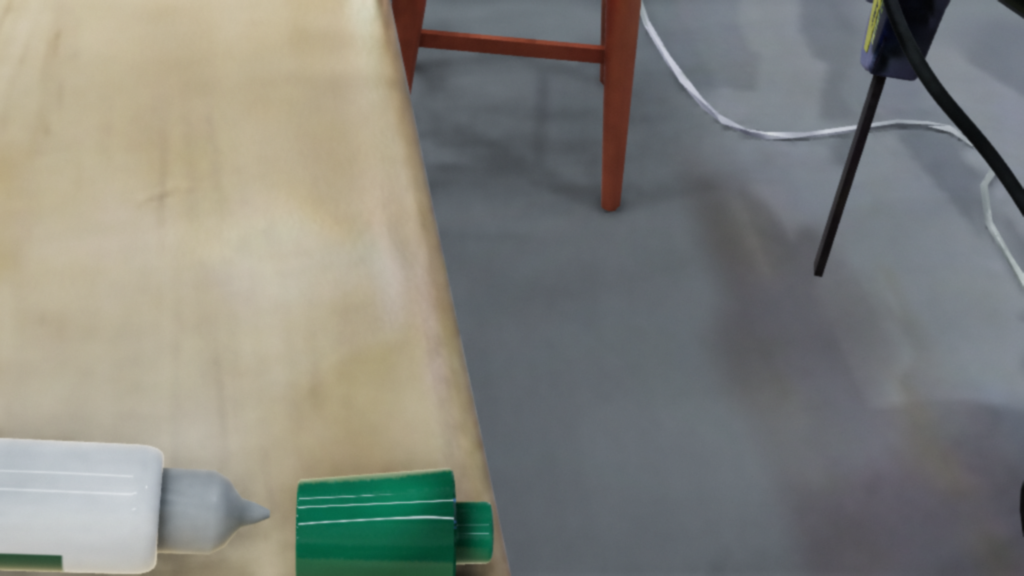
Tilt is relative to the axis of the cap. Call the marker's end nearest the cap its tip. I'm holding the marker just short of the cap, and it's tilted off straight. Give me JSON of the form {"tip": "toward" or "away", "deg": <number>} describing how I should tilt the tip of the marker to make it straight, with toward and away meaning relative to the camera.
{"tip": "toward", "deg": 6.2}
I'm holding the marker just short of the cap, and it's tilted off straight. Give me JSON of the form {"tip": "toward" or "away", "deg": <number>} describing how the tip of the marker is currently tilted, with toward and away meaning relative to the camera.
{"tip": "away", "deg": 6.2}
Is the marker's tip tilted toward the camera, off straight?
No.
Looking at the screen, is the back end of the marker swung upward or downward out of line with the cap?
upward
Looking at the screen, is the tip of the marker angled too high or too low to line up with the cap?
Too low
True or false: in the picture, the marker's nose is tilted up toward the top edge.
False
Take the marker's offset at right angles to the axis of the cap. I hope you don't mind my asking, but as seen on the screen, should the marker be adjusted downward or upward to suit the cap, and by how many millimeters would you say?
Downward, 3 mm
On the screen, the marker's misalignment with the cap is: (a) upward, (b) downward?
(a) upward
